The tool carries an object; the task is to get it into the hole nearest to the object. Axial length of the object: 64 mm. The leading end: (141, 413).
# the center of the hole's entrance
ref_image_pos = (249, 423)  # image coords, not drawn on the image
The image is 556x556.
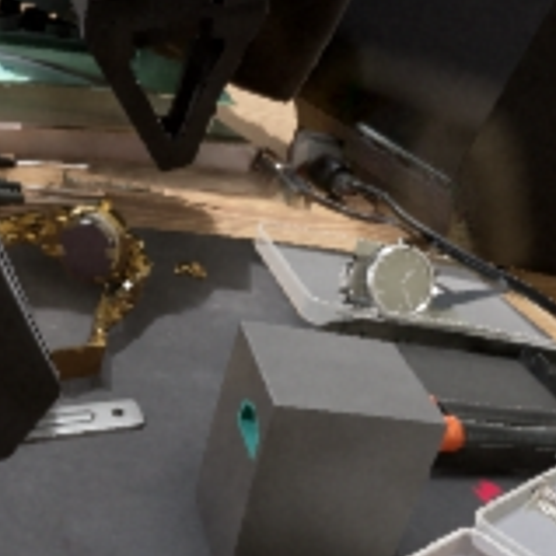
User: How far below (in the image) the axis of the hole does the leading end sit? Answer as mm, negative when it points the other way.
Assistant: 0
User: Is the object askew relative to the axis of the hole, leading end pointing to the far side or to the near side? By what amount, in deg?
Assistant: Far side, 8 degrees
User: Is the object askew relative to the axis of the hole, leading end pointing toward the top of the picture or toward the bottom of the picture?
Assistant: Up
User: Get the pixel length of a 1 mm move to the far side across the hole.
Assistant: 1.7
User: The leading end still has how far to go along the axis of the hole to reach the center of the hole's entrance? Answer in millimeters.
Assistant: 20 mm
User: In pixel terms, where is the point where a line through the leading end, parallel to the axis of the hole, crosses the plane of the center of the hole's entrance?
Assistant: (252, 421)
